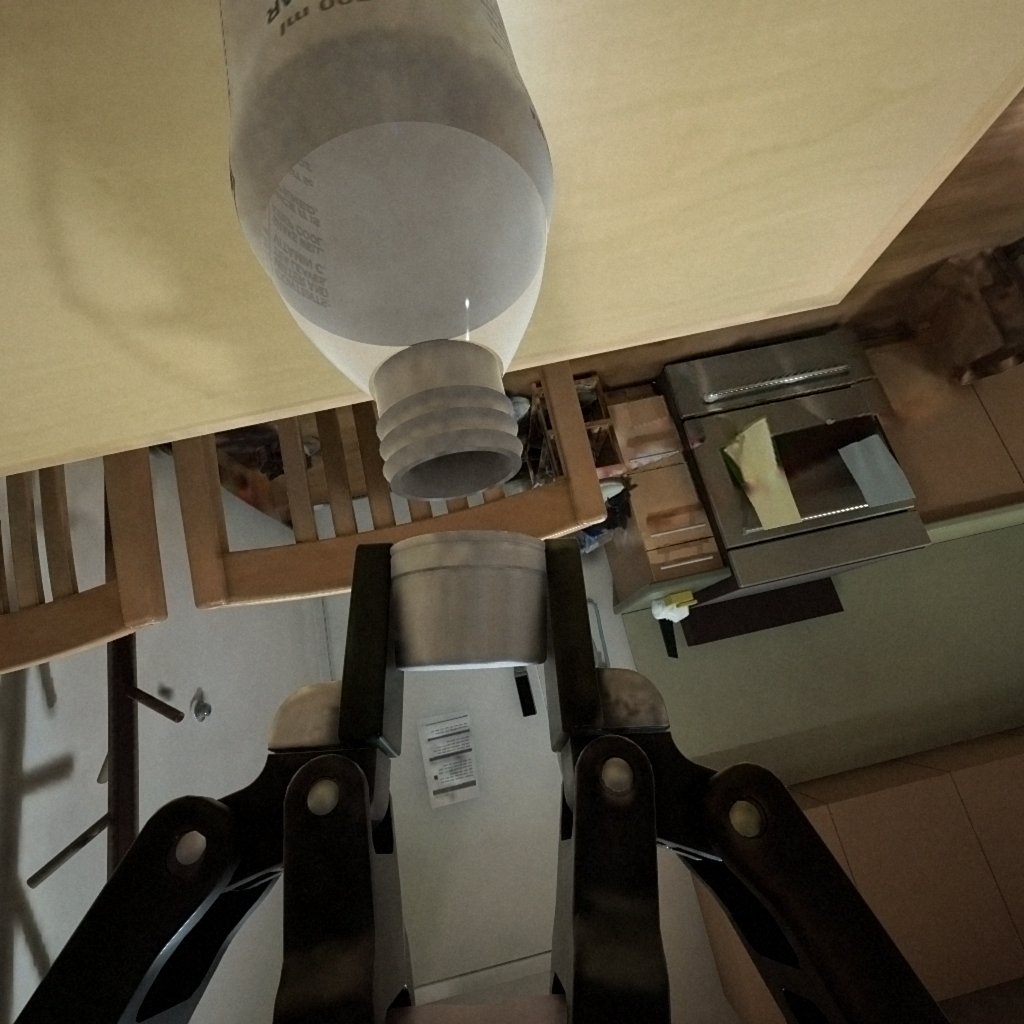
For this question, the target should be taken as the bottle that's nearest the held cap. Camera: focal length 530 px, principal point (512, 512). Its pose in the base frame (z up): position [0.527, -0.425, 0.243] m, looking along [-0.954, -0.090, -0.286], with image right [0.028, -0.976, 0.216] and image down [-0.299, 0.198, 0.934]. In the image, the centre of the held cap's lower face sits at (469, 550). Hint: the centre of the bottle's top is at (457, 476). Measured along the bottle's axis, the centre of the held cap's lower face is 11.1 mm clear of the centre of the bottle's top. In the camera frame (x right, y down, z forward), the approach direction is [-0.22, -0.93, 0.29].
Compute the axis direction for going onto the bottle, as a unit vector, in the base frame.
[0.00, 0.00, -1.00]
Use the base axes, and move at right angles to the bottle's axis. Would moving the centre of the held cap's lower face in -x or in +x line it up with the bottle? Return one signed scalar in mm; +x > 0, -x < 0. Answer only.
14.3
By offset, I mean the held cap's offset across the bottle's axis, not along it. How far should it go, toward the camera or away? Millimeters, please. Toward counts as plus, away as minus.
+14.3 mm
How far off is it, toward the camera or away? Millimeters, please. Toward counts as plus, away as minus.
-14.3 mm
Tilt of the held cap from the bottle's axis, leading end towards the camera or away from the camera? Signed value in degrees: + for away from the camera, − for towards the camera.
0
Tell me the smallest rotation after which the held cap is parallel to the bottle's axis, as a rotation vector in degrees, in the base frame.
[10, 0, 0]
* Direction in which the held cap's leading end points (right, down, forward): [-0.05, -0.95, 0.30]
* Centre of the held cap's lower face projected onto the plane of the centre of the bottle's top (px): (459, 501)
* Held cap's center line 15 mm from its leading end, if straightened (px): (483, 622)
